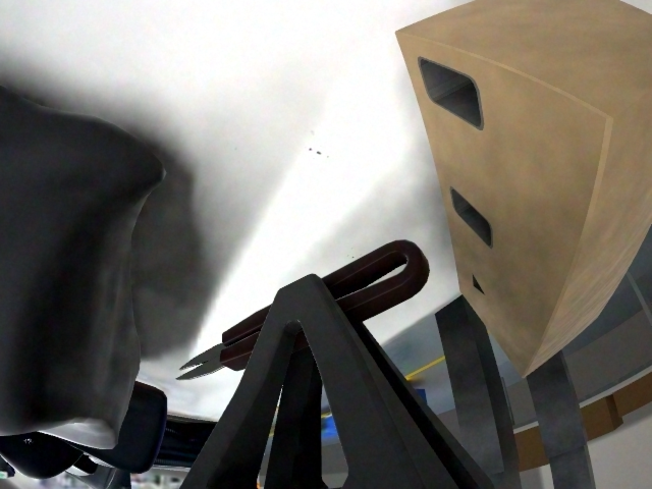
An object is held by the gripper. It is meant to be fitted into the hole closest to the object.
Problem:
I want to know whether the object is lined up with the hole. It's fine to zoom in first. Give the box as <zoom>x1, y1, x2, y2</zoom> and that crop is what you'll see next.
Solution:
<zoom>310, 90, 590, 370</zoom>
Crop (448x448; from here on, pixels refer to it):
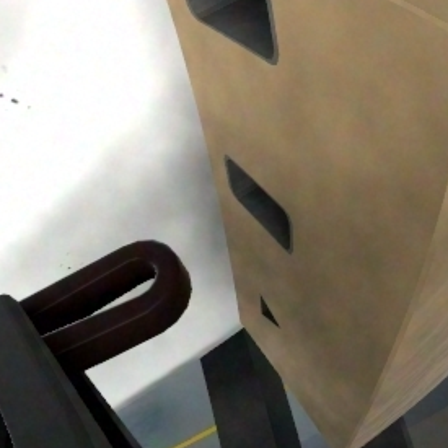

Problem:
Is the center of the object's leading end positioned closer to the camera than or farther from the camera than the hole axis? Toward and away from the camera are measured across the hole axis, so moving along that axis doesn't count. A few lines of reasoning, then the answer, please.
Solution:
Leading end at x=184, y=265, hole at x=258, y=203
Gap along the axis ≈ 18.6 mm
Pushed straight in, it lands at x=271, y=209
Its miss has a component of 7.8 px closer to the camera
Scale that way ≈ 1.92 px/mm
Offset = 7.8 / 1.92 = 4.1 mm
Answer: closer

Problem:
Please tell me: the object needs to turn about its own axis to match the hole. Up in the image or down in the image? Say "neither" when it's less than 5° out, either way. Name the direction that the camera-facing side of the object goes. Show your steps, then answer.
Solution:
Across its leading end, its midline runs from x=176, y=248 to x=192, y=284
Matched to the hole, that would run from x=175, y=246 to x=193, y=286
So it's rolled about 7° up in the image
Answer: down

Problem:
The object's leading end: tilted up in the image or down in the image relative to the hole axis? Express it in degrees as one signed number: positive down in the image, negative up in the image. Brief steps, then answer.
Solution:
Leading end at x=184, y=265
20 mm back along its center line: x=83, y=318
If it were straight, that would be at x=82, y=327
The difference has a component of 7.0 px up in the image
At about 5.8 px/mm, that's 7.0 / 5.8 = 1.2 mm
Its back end leans asin(1.2 / 20) = 3° that way, so its leading end points down in the image
Answer: 3

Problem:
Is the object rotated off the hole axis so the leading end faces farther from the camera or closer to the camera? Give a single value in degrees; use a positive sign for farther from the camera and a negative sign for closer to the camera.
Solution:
-14

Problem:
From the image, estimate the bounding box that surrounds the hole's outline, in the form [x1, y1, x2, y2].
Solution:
[225, 154, 290, 254]

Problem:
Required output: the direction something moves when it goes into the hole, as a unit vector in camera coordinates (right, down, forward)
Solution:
[0.85, -0.51, -0.07]
